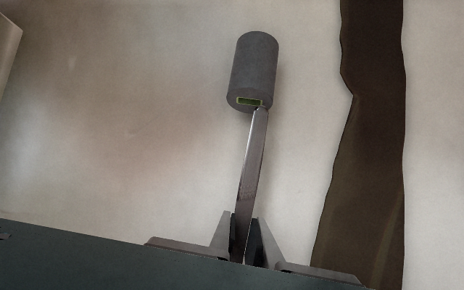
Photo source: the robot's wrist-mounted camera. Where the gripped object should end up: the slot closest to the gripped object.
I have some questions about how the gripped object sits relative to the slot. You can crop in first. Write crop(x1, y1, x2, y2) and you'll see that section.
crop(210, 80, 310, 180)
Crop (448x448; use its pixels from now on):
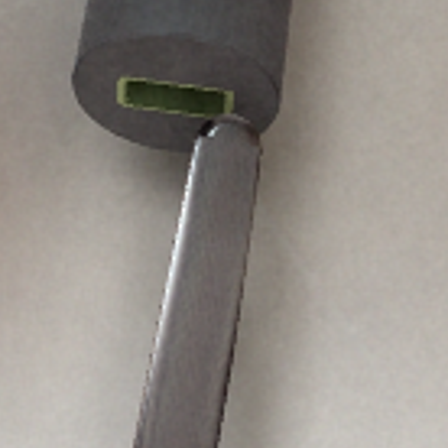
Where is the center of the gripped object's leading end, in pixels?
[233, 114]
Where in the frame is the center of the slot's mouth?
[174, 98]
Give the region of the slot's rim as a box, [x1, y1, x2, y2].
[123, 78, 228, 118]
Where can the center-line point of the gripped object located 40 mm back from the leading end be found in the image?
[189, 386]
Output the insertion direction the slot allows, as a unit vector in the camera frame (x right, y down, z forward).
[0.15, -0.90, 0.41]
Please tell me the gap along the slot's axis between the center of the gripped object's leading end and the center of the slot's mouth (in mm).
1.3 mm
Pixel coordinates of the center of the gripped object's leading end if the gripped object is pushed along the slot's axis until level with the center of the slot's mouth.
[234, 106]
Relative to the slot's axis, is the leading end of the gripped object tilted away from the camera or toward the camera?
toward
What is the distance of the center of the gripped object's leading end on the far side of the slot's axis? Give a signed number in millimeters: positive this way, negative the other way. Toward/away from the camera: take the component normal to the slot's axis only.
0.0
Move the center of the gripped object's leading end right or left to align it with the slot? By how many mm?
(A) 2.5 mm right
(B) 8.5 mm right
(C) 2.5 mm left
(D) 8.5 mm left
D
